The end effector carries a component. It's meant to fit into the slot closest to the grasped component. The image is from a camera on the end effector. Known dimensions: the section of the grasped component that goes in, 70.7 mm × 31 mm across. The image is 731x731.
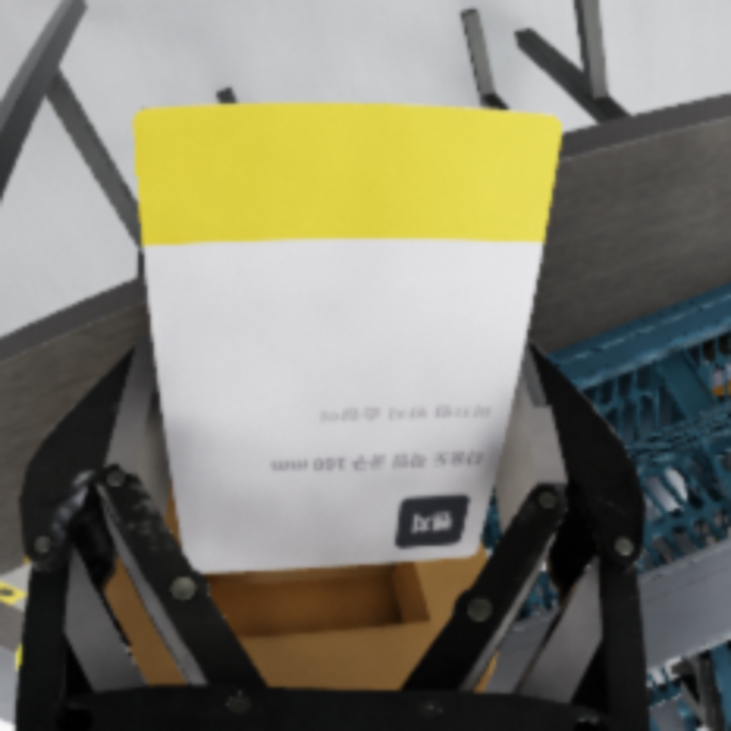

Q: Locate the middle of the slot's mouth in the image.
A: (309, 586)
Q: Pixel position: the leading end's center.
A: (327, 523)
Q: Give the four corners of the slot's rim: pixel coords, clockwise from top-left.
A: (189, 547), (408, 535), (430, 622), (194, 641)
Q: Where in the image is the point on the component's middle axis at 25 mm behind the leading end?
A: (330, 446)
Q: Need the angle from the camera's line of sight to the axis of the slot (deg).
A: 29.6
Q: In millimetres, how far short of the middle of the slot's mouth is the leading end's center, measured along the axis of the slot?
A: 41.5 mm
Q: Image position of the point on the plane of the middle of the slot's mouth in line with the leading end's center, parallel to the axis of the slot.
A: (308, 598)
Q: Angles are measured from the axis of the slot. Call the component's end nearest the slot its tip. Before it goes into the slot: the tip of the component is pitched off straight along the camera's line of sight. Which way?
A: Toward the lens
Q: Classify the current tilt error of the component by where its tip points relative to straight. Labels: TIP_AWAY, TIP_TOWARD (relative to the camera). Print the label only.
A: TIP_TOWARD
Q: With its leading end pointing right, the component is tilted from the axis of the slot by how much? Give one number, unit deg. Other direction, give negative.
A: 8.5
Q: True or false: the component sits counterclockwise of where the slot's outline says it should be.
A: False.
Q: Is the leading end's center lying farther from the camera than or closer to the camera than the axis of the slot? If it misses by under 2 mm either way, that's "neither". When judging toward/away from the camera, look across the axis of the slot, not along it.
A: Closer
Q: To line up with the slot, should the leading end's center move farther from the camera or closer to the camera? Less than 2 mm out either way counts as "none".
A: Farther
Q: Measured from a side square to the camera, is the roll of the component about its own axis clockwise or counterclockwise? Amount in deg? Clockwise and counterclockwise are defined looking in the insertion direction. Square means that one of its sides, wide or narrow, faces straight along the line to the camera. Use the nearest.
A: 6.9° counterclockwise
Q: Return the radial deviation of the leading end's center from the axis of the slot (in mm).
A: 4.3
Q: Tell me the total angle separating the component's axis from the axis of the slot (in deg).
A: 13.1
